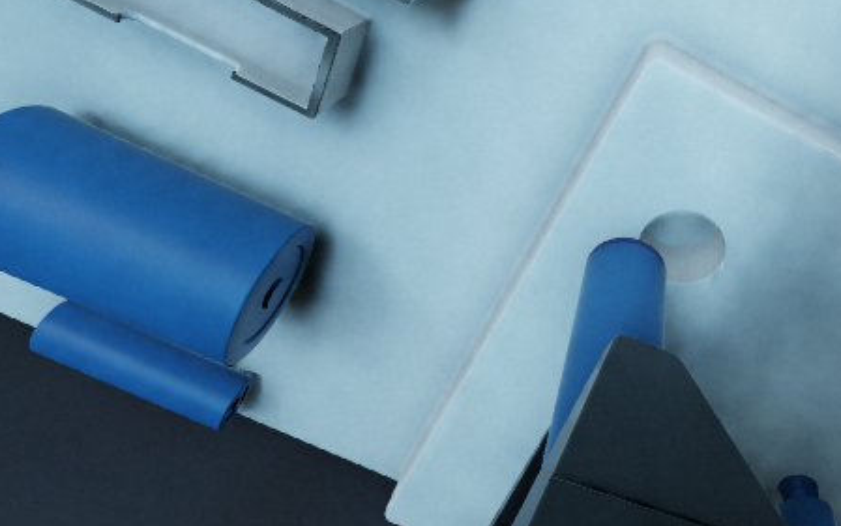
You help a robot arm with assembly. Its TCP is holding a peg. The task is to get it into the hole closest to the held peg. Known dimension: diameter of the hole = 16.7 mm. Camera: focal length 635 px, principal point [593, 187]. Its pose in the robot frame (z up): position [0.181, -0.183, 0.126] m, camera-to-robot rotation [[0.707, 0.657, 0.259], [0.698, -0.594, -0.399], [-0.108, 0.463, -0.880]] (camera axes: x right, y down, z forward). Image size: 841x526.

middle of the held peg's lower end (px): [625, 270]
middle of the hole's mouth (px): [681, 248]
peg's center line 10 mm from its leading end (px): [621, 301]
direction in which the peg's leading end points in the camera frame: [0.11, -0.47, 0.87]
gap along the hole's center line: 1.2 mm
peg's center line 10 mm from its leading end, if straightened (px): [622, 301]
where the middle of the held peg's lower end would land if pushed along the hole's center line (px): [626, 266]
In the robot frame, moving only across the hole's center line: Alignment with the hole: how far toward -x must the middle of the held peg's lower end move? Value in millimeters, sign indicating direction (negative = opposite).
-4.1
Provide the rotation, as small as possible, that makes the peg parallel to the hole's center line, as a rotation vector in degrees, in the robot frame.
[-1, 0, 0]
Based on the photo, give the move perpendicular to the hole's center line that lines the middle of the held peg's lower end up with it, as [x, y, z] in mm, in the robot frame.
[4.1, 11.1, 0.0]
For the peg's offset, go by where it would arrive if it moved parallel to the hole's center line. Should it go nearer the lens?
Yes
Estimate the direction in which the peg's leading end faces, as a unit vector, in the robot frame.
[0.00, 0.01, -1.00]
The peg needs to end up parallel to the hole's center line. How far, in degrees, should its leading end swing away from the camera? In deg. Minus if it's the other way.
0
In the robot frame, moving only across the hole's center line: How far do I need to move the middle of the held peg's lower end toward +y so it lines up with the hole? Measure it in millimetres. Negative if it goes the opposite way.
11.1
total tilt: 1°
